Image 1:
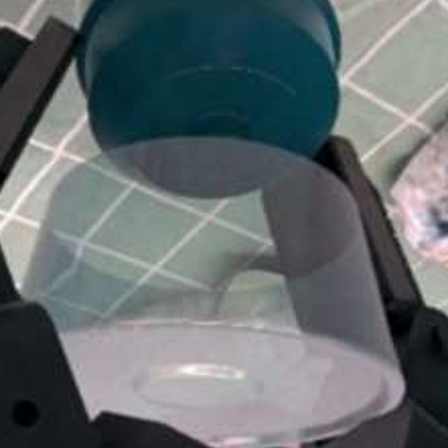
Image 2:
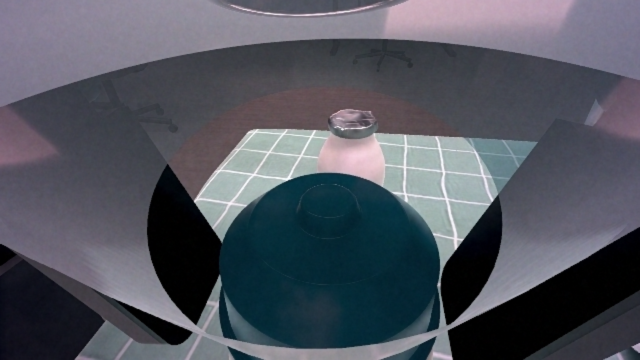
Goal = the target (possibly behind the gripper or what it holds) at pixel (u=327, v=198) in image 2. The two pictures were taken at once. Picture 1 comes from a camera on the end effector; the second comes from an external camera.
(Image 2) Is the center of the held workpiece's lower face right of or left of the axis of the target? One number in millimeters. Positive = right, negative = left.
-1
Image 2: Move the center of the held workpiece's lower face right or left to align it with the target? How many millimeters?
right, 1 mm
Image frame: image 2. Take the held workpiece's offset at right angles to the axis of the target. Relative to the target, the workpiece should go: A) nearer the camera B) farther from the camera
B
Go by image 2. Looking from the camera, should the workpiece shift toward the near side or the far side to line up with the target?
Far side
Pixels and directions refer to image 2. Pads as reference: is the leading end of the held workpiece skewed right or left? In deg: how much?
left, 2°
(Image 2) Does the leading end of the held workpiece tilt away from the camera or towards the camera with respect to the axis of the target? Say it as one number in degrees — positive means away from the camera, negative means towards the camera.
12
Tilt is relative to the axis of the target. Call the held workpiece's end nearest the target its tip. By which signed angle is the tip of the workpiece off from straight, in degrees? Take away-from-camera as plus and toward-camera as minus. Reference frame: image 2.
+12°
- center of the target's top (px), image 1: (219, 156)
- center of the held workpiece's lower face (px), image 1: (203, 227)
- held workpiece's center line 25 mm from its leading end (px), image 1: (197, 390)
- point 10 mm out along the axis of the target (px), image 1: (223, 203)
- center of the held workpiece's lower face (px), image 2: (322, 175)
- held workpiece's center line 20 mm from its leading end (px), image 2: (316, 31)
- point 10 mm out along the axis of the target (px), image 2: (327, 150)
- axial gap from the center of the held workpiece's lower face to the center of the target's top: 10 mm
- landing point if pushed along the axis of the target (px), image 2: (323, 223)
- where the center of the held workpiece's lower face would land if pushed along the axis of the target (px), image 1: (199, 182)
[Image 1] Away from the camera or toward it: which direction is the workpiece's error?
Away from the camera.
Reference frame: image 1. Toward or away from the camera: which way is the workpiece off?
Away from the camera
